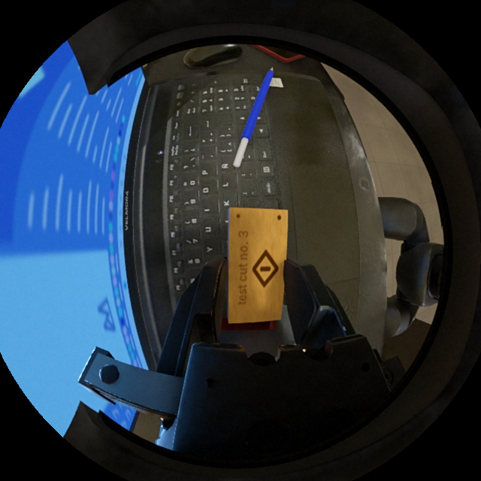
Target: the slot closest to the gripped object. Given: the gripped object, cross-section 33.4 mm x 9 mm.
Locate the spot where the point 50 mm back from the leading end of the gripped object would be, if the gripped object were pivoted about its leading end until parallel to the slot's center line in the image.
(259, 246)
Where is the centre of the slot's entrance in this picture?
(245, 323)
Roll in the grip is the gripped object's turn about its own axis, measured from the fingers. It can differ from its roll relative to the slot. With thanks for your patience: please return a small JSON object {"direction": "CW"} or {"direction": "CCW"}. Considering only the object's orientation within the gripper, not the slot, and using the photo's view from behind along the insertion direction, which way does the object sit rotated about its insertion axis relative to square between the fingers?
{"direction": "CCW"}
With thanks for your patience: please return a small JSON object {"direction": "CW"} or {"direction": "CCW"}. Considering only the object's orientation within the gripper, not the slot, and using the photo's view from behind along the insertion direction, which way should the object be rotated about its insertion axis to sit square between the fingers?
{"direction": "CW"}
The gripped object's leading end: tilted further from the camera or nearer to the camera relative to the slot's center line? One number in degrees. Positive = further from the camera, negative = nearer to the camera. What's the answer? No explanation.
-14.6
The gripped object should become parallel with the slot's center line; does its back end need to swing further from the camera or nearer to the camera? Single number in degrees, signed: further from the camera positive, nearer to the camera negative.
-14.6
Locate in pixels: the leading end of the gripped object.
(253, 318)
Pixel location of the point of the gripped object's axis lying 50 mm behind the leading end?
(257, 240)
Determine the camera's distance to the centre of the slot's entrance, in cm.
12.5 cm
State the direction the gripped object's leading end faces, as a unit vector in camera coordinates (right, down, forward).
[-0.02, 1.00, 0.10]
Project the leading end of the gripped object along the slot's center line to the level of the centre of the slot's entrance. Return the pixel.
(253, 324)
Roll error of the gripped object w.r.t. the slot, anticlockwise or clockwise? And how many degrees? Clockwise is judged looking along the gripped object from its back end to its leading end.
Anticlockwise, 7.5°
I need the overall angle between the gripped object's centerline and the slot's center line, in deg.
14.6°
